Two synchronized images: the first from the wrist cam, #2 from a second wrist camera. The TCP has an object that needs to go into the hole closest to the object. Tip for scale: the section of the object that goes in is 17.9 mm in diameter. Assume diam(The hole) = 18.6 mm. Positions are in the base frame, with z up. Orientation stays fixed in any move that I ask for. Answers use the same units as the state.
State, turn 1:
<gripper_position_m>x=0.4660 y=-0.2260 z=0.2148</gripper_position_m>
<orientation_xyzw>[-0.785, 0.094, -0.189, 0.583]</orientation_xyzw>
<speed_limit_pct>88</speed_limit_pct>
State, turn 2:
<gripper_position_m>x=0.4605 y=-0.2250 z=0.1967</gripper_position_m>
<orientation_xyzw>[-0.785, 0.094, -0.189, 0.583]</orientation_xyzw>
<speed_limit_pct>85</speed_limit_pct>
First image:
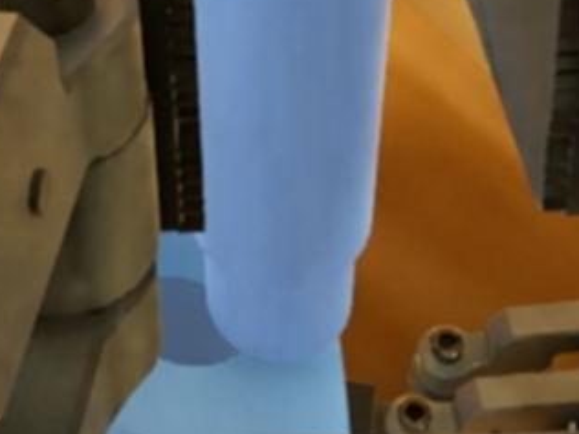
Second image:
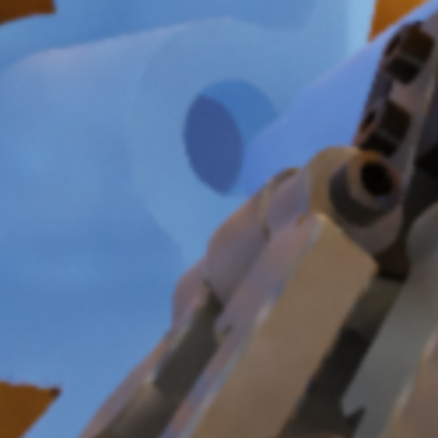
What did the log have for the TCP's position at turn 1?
x=0.4660 y=-0.2260 z=0.2148
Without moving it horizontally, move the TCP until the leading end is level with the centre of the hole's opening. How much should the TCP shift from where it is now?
x=0.0000 y=0.0000 z=-0.0029
